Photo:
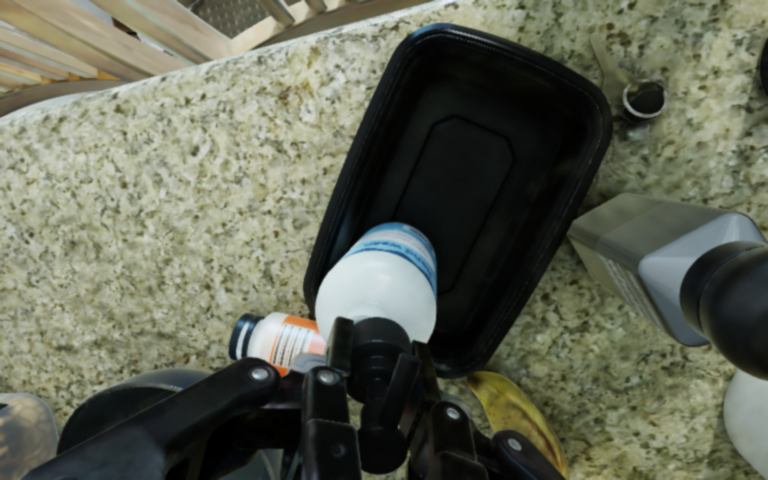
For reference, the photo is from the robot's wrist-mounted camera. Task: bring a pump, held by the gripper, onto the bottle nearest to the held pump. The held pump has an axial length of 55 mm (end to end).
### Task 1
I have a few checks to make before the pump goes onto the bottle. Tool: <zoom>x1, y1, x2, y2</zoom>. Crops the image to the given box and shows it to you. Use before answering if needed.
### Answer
<zoom>210, 240, 450, 480</zoom>
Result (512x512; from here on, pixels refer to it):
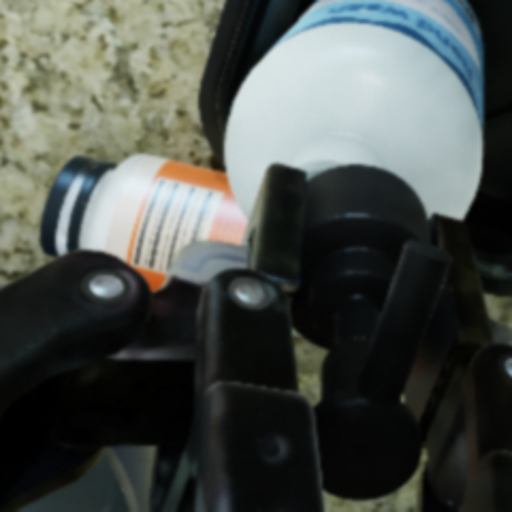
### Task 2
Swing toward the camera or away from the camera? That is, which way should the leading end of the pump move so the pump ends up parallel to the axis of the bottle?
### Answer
Away
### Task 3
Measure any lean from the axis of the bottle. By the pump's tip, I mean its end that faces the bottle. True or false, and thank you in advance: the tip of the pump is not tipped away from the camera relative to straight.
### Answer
True
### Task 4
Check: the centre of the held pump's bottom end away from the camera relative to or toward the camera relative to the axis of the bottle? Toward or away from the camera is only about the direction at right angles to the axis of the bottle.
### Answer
Toward
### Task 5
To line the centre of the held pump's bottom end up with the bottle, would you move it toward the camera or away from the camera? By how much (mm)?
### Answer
9.2 mm away
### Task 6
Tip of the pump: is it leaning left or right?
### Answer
Left.
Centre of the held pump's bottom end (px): (355,228)
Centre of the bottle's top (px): (327,213)
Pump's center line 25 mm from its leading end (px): (357,311)
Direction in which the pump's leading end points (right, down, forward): [-0.03, -0.28, 0.96]
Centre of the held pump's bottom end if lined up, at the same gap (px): (309,258)
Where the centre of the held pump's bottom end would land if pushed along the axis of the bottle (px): (369,185)
